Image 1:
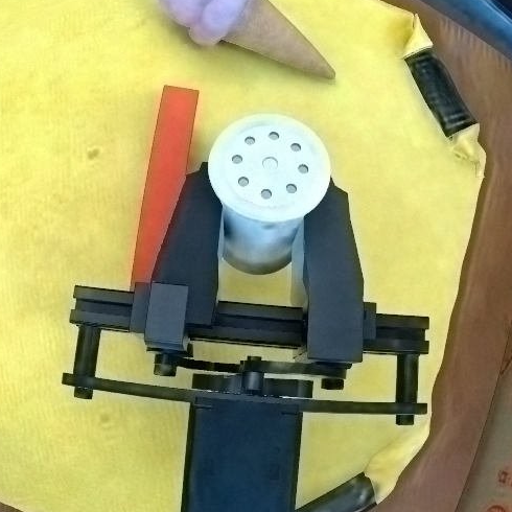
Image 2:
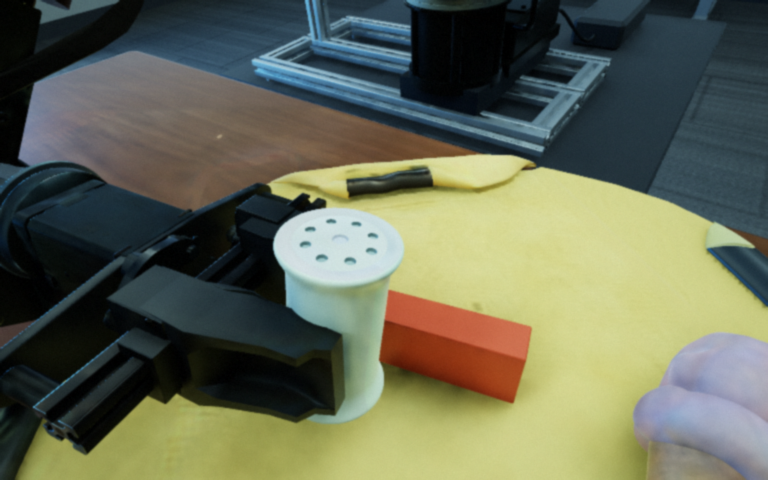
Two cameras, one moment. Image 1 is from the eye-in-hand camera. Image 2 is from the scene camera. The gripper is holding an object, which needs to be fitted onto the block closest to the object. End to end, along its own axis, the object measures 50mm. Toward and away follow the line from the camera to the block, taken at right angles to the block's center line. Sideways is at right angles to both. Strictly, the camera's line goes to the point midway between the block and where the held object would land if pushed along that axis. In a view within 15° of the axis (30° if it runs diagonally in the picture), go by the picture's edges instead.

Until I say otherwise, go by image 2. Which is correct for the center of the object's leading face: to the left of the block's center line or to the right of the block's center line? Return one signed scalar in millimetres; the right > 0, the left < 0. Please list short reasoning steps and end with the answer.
Leading end at (332, 378), block at (398, 307)
Gap along the axis ≈ 3.3 mm
Pushed straight on, it lands at (334, 384)
Its miss has a component of 75.0 px to the left
Scale that way ≈ 3.12 px/mm
Offset = 75.0 / 3.12 = 24.0 mm
Final answer: -24.0
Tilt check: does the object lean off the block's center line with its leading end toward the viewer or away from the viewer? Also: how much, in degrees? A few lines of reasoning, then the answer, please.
Leading end at (332, 378)
30 mm back along its center line: (336, 303)
If it were straight, that would be at (314, 315)
The difference has a component of 10.4 px away from the viewer
At about 3.16 px/mm, that's 10.4 / 3.16 = 3.3 mm
Its rear end leans asin(3.3 / 30) = 6° that way, so its leading end points toward the viewer
Final answer: 6° toward
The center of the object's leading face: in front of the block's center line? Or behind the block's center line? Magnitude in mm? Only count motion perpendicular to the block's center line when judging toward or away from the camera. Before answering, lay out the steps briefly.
Image 2: leading end at (332, 378), block at (398, 307)
Image 1: leading end at (258, 232), block at (162, 197)
Let g be the gap along the axis, d the offset away from image 2's camera, and s the offset to the right in image 2
s ≈ -24.0 mm
In image 2 it looks -19.4 mm out along the axis: 0.62 g + 0.78 d + 0.1 s = -19.4
In image 1 it looks 33.1 mm across the axis (right is positive): -0.87 d - 0.5 s = 33.1
Solving: g = 3.1 mm, d = -24.3 mm
Final answer: 24.3 mm in front
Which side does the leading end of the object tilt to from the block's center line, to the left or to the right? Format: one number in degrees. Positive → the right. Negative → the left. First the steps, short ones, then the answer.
Leading end at (332, 378)
30 mm back along its center line: (336, 303)
If it were straight, that would be at (314, 315)
The difference has a component of 22.7 px to the right
At about 4.06 px/mm, that's 22.7 / 4.06 = 5.6 mm
Its rear end leans asin(5.6 / 30) = 11° that way, so its leading end points to the left
Final answer: -11
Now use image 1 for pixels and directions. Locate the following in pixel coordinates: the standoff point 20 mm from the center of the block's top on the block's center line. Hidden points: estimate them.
(165, 178)
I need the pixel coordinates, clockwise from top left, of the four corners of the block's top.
(163, 83), (200, 89), (166, 330), (124, 324)
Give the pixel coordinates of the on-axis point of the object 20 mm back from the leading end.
(262, 210)
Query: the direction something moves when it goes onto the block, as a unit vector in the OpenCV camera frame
[-0.22, 0.16, 0.96]
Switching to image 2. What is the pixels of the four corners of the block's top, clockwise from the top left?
(298, 265), (532, 325), (526, 361), (280, 290)
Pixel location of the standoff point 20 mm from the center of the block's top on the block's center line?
(395, 267)
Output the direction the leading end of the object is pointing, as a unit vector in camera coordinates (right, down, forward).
[-0.10, 0.82, 0.57]
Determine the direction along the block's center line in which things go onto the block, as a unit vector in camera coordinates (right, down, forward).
[0.07, 0.73, 0.68]
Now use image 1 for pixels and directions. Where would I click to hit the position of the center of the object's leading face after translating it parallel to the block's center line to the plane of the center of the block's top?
(256, 234)
